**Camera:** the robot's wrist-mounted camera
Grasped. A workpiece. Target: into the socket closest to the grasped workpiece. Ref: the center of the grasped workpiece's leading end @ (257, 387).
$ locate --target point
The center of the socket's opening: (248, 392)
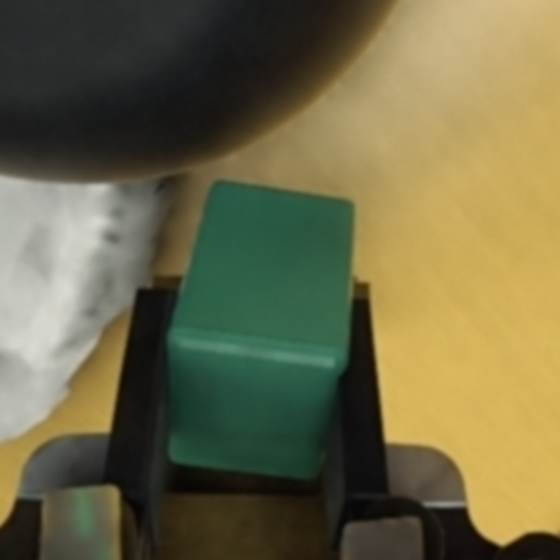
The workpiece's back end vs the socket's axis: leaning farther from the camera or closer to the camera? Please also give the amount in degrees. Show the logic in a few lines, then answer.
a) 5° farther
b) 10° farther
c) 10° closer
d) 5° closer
If it were straight, the workpiece would be seen about 32° from end-on
It's seen about 37° from end-on
Its back end leans 37 - 32 = 5° farther from the camera, so its leading end points closer to the camera
Answer: a
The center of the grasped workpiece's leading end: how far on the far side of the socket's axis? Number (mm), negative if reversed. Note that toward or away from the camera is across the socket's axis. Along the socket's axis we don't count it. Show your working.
Leading end at (257, 387), socket at (248, 392)
Gap along the axis ≈ 4.7 mm
Pushed straight in, it lands at (257, 399)
Its miss has a component of 7.9 px closer to the camera
Scale that way ≈ 4.07 px/mm
Offset = 7.9 / 4.07 = 1.9 mm
Answer: -1.9
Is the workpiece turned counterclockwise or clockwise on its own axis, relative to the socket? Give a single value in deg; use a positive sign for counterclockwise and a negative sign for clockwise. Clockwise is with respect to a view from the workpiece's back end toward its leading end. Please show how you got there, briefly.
Across its leading end, its midline runs from (188, 378) to (324, 396)
Matched to the socket, that would run from (188, 382) to (325, 393)
So it's rolled about 4° clockwise
Answer: -4
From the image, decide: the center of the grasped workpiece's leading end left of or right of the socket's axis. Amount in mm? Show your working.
Leading end at (257, 387), socket at (248, 392)
Gap along the axis ≈ 4.7 mm
Pushed straight in, it lands at (257, 399)
Its miss has a component of 8.7 px right
Scale that way ≈ 4.74 px/mm
Offset = 8.7 / 4.74 = 1.8 mm
Answer: Right, 1.8 mm
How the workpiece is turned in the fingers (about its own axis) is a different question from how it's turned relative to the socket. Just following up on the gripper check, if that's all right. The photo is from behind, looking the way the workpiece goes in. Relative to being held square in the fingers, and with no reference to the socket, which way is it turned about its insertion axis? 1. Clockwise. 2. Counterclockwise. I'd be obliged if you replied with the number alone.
1
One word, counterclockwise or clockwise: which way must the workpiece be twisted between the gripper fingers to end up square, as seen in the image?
counterclockwise
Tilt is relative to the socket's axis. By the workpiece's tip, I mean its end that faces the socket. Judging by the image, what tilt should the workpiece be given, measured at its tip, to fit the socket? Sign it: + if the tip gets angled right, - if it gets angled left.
6°
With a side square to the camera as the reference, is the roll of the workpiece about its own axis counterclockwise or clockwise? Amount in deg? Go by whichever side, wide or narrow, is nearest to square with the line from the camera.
Clockwise, 2°
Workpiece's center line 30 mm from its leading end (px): (269, 288)
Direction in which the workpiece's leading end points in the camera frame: [-0.16, 0.71, 0.68]
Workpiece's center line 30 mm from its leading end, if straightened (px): (253, 298)
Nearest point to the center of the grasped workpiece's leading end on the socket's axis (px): (248, 380)
